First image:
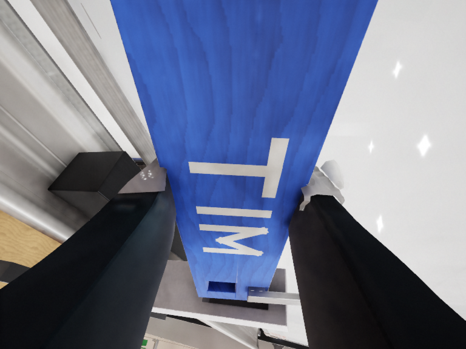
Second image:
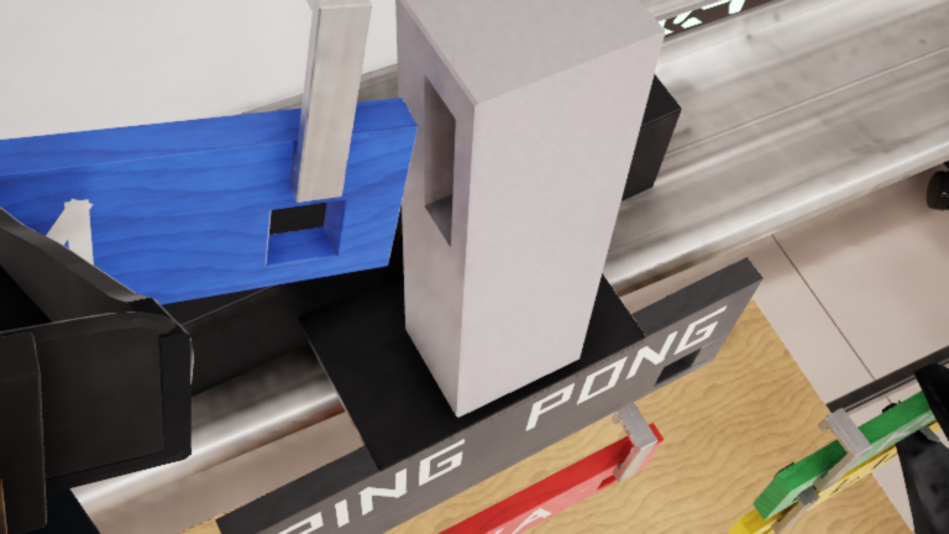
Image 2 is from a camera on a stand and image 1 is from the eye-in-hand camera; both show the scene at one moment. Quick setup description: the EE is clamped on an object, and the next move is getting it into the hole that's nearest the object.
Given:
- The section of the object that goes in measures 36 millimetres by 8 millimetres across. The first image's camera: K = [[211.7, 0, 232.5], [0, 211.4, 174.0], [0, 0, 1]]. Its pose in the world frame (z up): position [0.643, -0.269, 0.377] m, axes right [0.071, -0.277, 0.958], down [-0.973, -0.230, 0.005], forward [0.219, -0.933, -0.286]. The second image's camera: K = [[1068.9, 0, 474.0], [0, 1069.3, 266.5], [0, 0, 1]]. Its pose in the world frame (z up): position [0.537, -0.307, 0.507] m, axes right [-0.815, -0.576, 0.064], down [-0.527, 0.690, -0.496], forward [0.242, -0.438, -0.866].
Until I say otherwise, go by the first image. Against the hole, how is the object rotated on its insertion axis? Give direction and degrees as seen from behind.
Anticlockwise 5°

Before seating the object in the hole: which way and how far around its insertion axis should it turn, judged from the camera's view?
clockwise 5°
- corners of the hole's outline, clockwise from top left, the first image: [205, 280], [268, 287], [268, 310], [201, 301]
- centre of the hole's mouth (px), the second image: [438, 167]
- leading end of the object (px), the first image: [231, 291]
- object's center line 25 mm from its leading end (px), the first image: [231, 273]
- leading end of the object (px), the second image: [395, 186]
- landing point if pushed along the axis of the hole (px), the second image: [439, 168]
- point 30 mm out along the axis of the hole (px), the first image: [222, 281]
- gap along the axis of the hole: 9.2 mm
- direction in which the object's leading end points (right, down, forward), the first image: [-0.02, 0.72, 0.69]
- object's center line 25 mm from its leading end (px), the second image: [262, 204]

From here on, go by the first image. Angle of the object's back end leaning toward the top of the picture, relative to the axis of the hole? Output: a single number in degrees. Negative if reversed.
6

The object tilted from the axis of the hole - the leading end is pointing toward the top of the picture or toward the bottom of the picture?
down
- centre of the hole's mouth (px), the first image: [234, 294]
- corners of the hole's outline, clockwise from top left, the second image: [424, 73], [455, 119], [450, 248], [424, 206]
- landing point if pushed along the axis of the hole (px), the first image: [234, 295]
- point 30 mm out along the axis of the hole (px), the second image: [290, 227]

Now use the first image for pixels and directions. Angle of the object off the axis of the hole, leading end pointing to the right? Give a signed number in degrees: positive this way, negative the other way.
-13

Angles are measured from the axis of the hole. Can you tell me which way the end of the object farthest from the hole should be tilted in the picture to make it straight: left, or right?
Left

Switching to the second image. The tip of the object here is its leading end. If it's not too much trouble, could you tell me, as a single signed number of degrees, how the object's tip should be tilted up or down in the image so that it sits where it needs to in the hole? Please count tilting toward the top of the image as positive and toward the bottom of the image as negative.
+13°

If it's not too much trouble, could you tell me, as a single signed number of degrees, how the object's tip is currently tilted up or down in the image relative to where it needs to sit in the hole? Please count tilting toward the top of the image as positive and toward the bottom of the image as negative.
-13°

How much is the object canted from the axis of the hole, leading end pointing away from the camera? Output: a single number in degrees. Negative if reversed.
6
